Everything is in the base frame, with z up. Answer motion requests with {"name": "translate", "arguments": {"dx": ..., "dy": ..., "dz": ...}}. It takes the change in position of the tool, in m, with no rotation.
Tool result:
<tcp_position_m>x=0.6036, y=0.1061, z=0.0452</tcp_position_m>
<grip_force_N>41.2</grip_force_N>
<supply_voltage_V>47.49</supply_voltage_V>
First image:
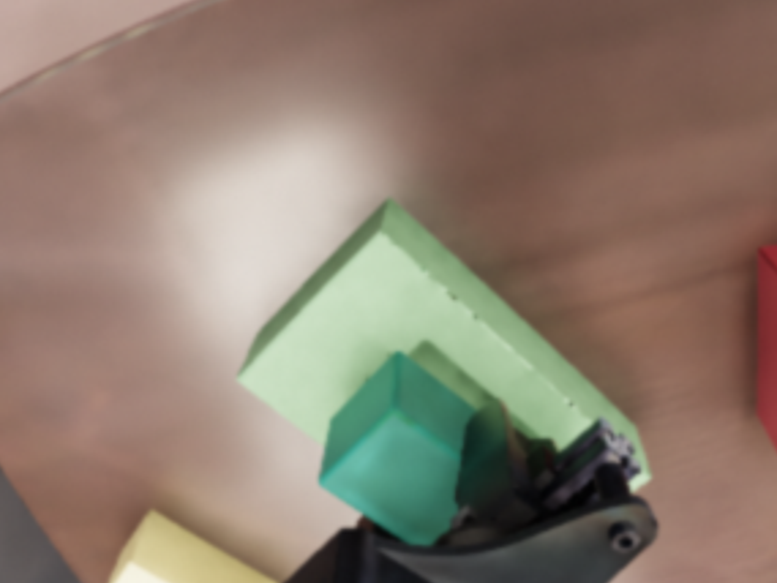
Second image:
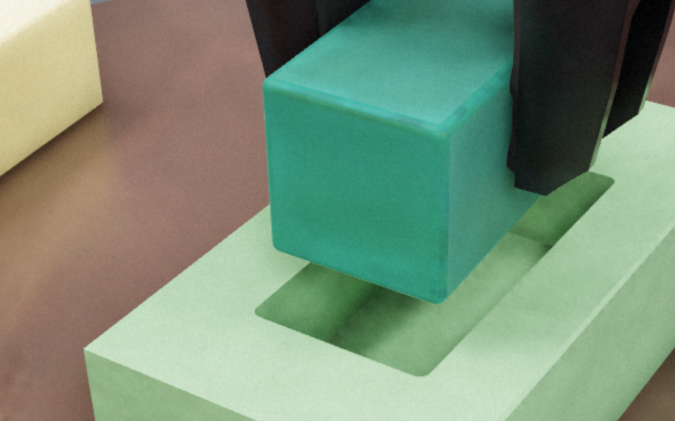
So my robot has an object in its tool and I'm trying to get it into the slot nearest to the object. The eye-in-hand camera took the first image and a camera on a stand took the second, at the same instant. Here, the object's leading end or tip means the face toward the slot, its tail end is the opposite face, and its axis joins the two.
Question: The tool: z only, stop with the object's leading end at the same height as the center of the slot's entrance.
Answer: {"name": "translate", "arguments": {"dx": 0.0000, "dy": 0.0000, "dz": -0.0075}}

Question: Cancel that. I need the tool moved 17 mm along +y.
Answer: {"name": "translate", "arguments": {"dx": 0.0000, "dy": 0.0170, "dz": 0.0000}}
